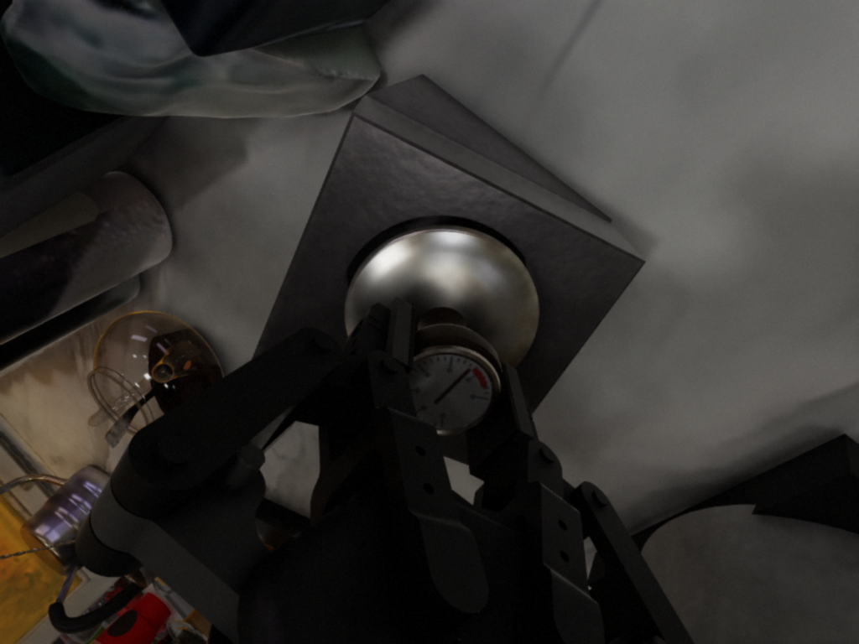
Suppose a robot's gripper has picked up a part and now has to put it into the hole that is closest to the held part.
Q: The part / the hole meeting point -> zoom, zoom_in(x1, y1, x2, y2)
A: zoom_in(250, 30, 640, 420)
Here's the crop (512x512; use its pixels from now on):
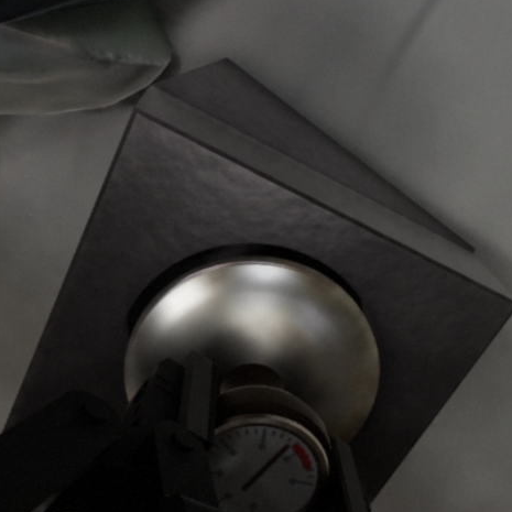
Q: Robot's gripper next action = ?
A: It's lined up and straight, so guide it straight in.
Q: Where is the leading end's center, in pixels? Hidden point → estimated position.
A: (251, 376)
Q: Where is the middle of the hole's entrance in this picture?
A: (247, 370)
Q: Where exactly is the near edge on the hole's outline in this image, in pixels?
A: (239, 243)
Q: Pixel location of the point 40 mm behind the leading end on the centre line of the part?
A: (255, 457)
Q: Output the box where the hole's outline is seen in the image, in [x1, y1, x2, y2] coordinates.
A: [116, 244, 379, 475]
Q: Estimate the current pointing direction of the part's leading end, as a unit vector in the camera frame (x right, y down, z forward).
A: [0.00, -0.49, 0.87]
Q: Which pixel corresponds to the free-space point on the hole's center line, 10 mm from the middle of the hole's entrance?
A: (248, 387)
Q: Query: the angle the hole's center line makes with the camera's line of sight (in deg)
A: 28°
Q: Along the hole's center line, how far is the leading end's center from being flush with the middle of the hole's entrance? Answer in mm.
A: 2.8 mm
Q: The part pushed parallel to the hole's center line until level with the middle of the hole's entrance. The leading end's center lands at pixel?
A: (251, 371)
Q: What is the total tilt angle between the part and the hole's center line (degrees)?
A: 1°
